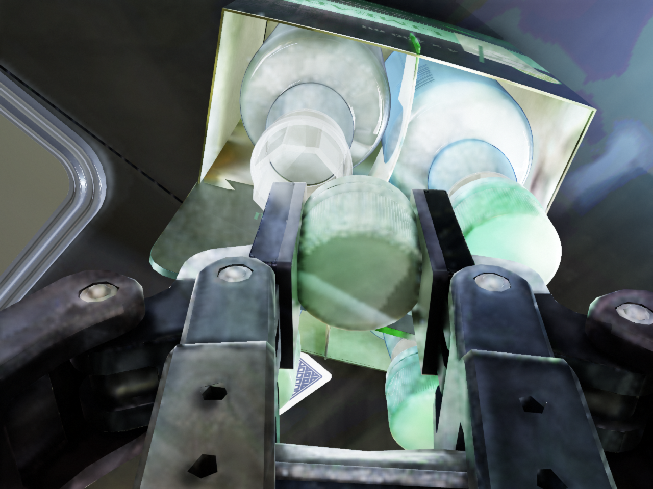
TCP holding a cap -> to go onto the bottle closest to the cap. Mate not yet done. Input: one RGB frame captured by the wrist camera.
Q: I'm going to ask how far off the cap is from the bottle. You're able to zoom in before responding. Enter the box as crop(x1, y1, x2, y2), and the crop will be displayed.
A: crop(220, 70, 540, 390)
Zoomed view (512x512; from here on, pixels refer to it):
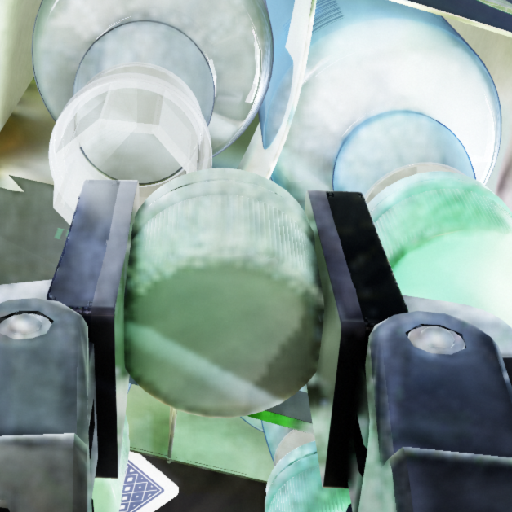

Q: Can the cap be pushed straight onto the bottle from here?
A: Not yet. Swing the cap's back end 5° toward the viewer, pivoting on its leading end. Shift the cap 1.37 cm to the left and 0.47 cm toward the viewer. Then guide it straight on.

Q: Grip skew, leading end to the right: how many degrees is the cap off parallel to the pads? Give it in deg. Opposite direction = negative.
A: 0
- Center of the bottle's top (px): (124, 188)
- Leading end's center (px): (219, 250)
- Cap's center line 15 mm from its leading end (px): (221, 316)
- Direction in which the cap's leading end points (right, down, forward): [0.03, -0.56, 0.83]
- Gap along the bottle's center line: 0.69 cm
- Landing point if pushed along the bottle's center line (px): (219, 228)
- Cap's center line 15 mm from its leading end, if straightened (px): (220, 307)
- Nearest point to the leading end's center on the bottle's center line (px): (119, 209)
